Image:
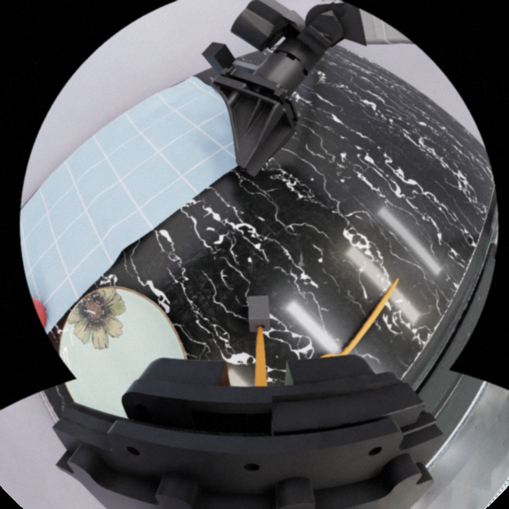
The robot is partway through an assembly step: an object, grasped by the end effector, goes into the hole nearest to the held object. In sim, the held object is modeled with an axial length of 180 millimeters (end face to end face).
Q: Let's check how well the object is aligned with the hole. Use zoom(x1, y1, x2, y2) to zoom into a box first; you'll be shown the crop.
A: zoom(200, 310, 300, 410)
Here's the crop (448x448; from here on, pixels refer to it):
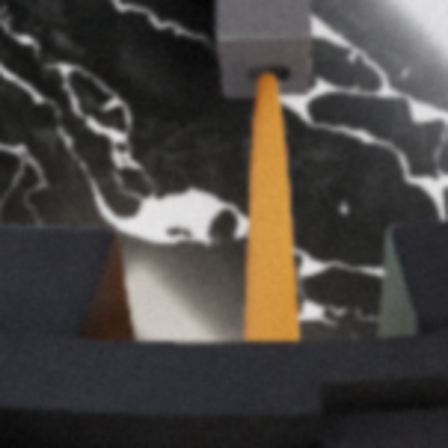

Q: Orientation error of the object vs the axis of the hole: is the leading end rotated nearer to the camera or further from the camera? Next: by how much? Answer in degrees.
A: Further, 24°

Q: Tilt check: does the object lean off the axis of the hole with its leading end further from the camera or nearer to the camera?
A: Further

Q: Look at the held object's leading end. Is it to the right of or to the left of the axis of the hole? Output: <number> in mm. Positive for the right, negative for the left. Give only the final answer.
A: -0.3

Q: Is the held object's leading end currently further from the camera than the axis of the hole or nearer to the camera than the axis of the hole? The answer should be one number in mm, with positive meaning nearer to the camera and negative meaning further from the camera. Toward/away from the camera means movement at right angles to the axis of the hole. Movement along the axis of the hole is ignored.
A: 1.5

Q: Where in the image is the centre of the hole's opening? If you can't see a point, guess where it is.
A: [268, 74]

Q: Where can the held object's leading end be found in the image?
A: [267, 75]

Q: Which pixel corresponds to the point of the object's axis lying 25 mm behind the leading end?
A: [268, 157]

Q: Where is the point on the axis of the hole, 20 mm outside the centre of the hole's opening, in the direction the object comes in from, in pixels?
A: [271, 158]

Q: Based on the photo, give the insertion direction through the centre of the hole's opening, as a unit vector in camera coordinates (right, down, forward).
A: [-0.02, -0.75, 0.66]

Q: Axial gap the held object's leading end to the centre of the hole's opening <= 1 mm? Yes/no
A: Yes

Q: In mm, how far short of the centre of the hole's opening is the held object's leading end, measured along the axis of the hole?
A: 0.9 mm

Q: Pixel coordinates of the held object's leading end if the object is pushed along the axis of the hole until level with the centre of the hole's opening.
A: [267, 71]

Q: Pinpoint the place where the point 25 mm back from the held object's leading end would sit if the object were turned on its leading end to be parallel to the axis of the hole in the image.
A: [271, 182]

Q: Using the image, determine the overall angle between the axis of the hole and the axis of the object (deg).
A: 24°
